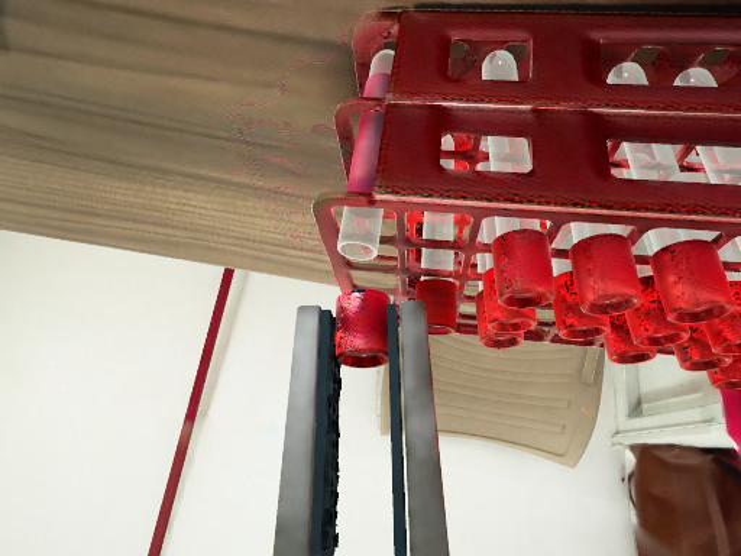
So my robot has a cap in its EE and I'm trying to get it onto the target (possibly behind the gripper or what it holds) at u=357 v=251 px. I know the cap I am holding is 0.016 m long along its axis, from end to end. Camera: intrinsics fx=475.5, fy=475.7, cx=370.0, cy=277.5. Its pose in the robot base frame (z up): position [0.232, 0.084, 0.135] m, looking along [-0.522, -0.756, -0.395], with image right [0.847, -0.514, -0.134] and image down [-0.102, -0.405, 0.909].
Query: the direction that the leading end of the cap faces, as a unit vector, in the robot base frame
[-0.16, 0.00, -0.99]
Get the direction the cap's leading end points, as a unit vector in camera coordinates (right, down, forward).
[-0.01, -0.88, 0.47]
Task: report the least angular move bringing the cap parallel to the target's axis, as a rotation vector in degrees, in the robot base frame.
[0, -9, 0]
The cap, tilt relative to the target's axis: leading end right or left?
Left
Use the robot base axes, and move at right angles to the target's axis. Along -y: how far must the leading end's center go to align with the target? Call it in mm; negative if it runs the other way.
-2.3
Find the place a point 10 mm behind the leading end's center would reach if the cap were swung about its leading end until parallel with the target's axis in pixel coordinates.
(357, 337)
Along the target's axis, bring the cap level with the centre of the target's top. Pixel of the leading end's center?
(370, 253)
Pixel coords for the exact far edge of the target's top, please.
(356, 260)
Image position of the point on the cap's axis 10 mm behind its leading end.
(363, 336)
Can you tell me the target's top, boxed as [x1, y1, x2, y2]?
[336, 241, 377, 260]
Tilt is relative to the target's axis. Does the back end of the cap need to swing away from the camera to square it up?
Yes
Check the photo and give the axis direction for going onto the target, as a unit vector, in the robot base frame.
[0.00, 0.00, -1.00]
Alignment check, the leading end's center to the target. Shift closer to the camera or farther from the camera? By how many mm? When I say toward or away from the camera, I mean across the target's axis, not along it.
0.1 mm closer
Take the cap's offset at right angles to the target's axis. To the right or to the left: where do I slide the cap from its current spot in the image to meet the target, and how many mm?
To the left, 3.7 mm
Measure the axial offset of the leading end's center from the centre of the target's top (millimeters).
13.9
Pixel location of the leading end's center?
(363, 300)
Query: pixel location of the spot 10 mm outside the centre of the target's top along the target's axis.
(351, 284)
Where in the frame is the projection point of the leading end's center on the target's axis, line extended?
(349, 298)
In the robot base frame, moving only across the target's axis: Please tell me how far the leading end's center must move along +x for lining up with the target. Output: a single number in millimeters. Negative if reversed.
-3.0
